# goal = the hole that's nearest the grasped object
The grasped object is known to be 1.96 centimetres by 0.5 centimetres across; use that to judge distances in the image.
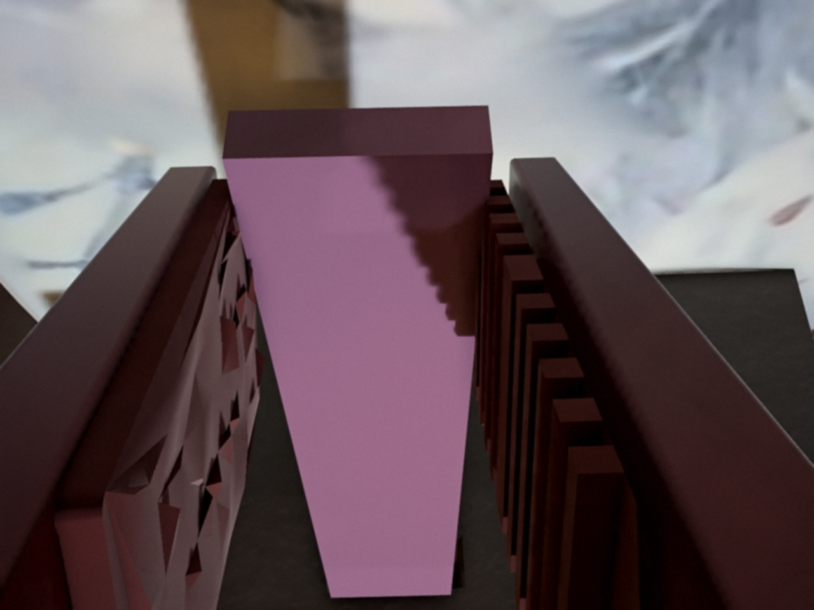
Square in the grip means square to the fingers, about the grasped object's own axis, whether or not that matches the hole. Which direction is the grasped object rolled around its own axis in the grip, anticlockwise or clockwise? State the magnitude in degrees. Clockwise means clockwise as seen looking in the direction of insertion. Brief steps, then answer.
Across its leading end, its midline runs from (331, 582) to (450, 579)
Square in the fingers, that would run from (331, 583) to (449, 578)
So it's rolled about 1° clockwise
=> 1° clockwise
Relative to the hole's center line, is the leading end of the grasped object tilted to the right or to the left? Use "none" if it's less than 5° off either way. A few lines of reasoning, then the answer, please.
Leading end at (390, 581)
50 mm back along its center line: (381, 446)
If it were straight, that would be at (384, 497)
The difference has a component of 4.7 px to the left
At about 8.43 px/mm, that's 4.7 / 8.43 = 0.6 mm
Its tail end leans asin(0.6 / 50) = 1° that way, so its leading end points to the right
=> none
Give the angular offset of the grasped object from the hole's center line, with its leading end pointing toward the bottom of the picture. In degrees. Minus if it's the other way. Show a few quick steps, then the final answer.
Leading end at (390, 581)
50 mm back along its center line: (381, 446)
If it were straight, that would be at (384, 497)
The difference has a component of 52.0 px toward the top of the picture
At about 8.17 px/mm, that's 52.0 / 8.17 = 6.4 mm
Its tail end leans asin(6.4 / 50) = 7° that way, so its leading end points toward the bottom of the picture
=> 7
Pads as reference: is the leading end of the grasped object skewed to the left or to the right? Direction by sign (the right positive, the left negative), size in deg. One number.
1
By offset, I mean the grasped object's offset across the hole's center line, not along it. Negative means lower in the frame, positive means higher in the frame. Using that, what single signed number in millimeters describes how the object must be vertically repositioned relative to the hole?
+4.0 mm
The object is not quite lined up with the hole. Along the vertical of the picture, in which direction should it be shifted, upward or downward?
Upward
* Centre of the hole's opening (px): (395, 563)
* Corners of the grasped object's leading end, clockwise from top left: (331, 567), (449, 564), (450, 594), (331, 597)
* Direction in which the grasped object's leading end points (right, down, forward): [0.01, 0.57, 0.82]
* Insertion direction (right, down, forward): [0.00, 0.46, 0.89]
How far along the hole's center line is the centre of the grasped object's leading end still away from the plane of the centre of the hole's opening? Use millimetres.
Hard to tell from nearly end-on: about 0 to 10 mm. A look from the side would settle it.
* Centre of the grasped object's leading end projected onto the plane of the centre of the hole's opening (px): (391, 587)
